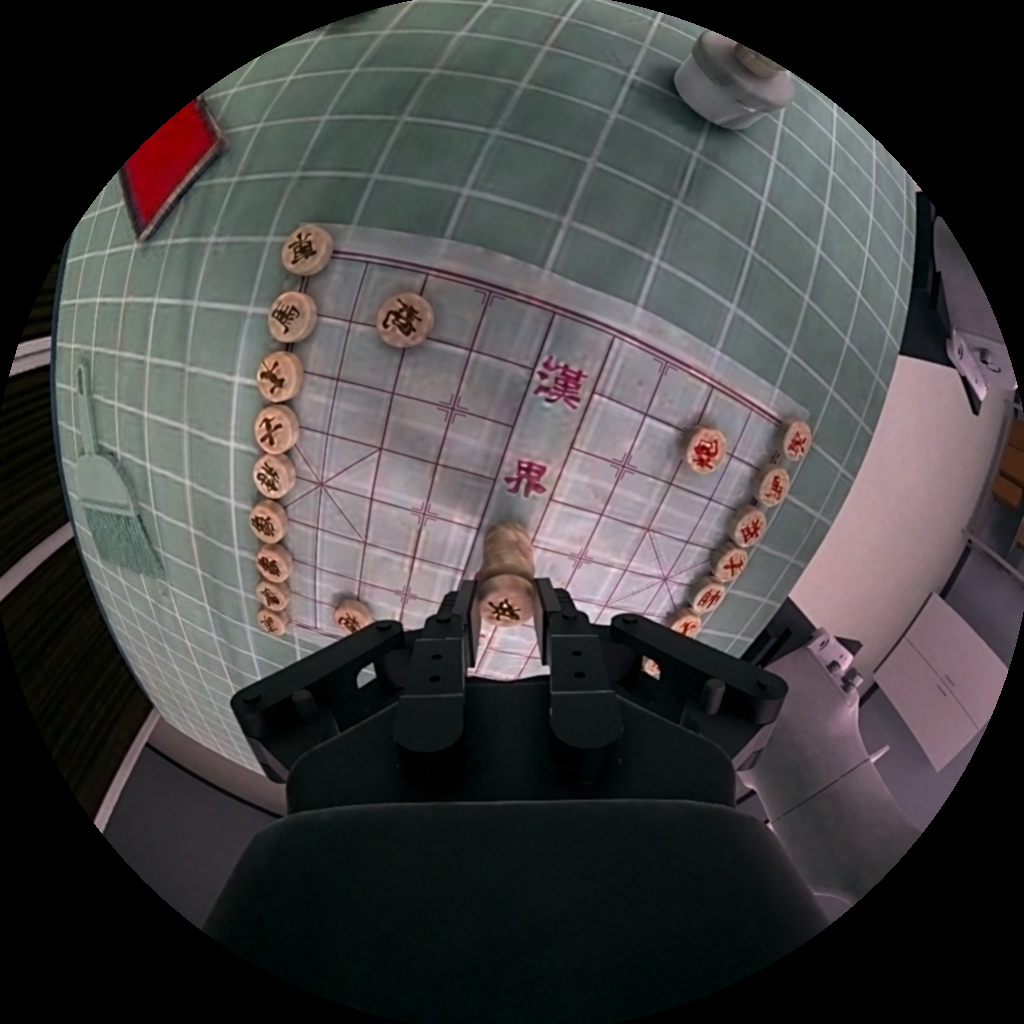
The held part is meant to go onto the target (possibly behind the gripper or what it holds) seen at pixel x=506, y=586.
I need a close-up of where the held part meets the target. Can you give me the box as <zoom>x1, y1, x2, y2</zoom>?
<zoom>450, 540, 550, 640</zoom>
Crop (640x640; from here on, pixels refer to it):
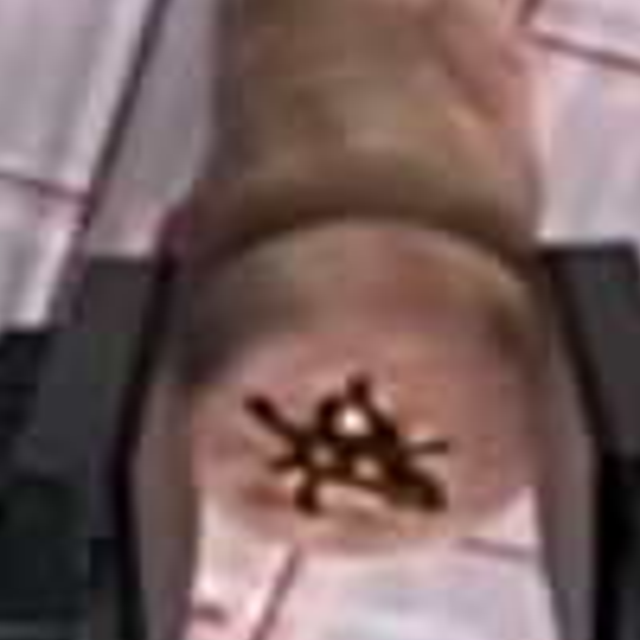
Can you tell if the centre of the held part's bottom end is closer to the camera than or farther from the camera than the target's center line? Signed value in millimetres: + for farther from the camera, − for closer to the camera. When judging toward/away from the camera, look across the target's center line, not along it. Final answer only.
2.2
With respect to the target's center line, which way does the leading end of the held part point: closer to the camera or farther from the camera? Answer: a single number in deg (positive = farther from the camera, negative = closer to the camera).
-8.0
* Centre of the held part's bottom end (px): (362, 342)
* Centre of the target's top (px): (361, 297)
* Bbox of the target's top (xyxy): [182, 149, 540, 431]
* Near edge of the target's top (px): (358, 148)
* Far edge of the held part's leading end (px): (364, 458)
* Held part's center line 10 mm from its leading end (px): (365, 451)
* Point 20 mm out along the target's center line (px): (365, 492)
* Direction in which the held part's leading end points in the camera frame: [-0.03, -0.55, 0.83]
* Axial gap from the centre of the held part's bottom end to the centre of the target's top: 2.1 mm
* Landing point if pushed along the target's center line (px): (362, 322)
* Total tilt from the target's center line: 8.0°
